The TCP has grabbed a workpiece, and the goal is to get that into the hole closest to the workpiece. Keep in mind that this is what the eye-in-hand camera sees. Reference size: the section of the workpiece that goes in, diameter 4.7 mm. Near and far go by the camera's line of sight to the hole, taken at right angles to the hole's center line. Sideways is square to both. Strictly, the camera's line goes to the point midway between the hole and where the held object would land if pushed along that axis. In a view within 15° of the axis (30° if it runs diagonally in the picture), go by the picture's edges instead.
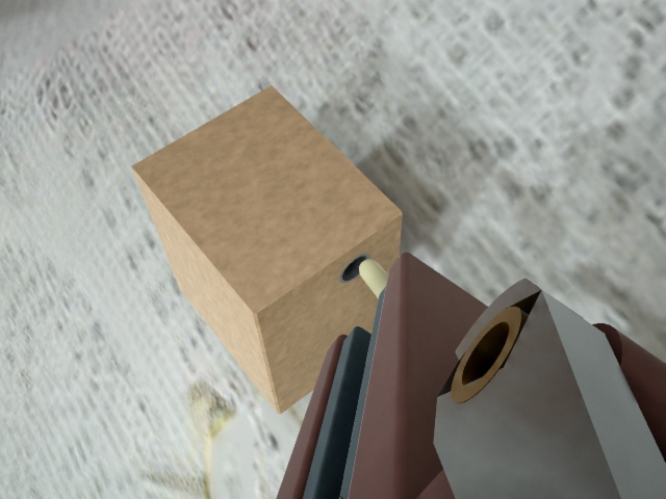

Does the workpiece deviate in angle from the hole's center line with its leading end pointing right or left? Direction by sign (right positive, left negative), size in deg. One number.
3
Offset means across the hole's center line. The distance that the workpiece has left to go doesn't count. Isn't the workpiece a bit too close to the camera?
Yes
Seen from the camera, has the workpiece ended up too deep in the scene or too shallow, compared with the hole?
Too shallow
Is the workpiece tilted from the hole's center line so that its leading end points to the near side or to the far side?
far side
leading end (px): (364, 264)
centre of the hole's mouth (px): (355, 268)
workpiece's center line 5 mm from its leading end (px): (382, 284)
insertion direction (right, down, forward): [-0.62, -0.66, 0.43]
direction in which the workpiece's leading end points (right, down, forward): [-0.53, -0.64, 0.55]
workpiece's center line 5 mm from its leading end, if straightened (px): (384, 285)
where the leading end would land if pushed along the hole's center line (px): (350, 249)
